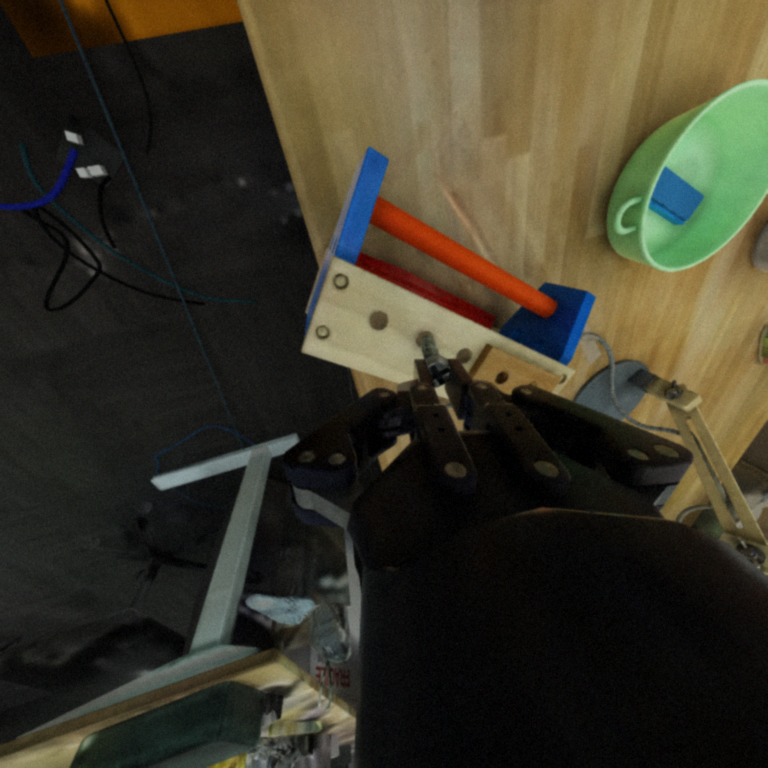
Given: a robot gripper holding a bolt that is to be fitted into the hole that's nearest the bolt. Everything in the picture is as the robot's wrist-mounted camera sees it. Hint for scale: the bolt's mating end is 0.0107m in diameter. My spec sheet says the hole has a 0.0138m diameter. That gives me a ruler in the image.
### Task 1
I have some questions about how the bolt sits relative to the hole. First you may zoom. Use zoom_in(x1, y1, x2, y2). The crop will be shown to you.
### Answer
zoom_in(400, 290, 500, 390)
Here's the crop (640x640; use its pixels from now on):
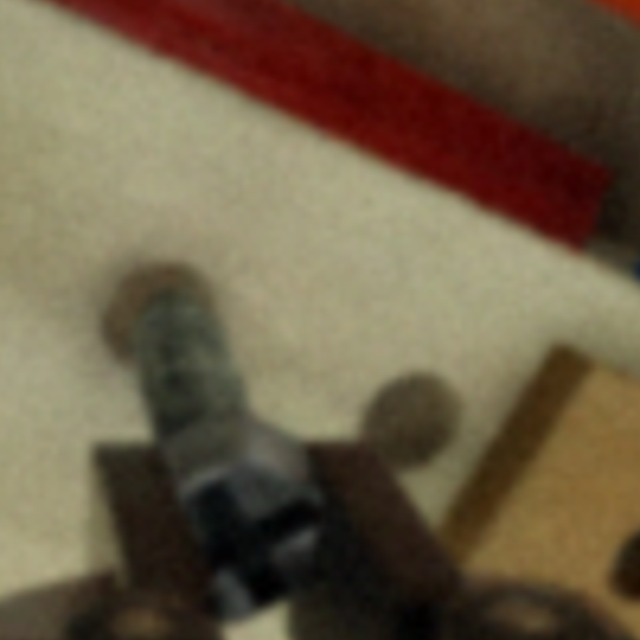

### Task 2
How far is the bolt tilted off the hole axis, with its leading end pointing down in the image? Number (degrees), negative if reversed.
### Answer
-5.0

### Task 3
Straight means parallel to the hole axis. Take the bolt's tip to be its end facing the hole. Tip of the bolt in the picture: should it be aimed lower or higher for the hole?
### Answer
lower

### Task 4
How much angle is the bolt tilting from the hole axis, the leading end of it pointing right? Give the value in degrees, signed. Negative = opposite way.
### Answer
11.8

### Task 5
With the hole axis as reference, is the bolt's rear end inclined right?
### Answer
No

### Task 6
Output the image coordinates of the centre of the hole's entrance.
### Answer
[160, 318]

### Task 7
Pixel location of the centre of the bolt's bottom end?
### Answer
[168, 314]

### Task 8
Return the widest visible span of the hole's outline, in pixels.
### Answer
117

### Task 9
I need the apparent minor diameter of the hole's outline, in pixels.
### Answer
99

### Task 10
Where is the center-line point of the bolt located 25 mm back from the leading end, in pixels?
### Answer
[199, 413]

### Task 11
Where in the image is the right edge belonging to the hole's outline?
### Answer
[214, 314]

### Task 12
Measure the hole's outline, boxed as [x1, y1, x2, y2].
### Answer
[106, 263, 213, 372]

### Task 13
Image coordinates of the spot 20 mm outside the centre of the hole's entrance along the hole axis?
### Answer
[219, 379]

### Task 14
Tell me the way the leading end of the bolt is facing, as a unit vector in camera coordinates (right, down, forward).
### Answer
[0.00, -0.57, 0.82]

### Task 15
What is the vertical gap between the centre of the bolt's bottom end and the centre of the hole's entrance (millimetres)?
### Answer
5

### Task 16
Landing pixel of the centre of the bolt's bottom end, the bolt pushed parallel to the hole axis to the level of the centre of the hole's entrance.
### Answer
[155, 301]
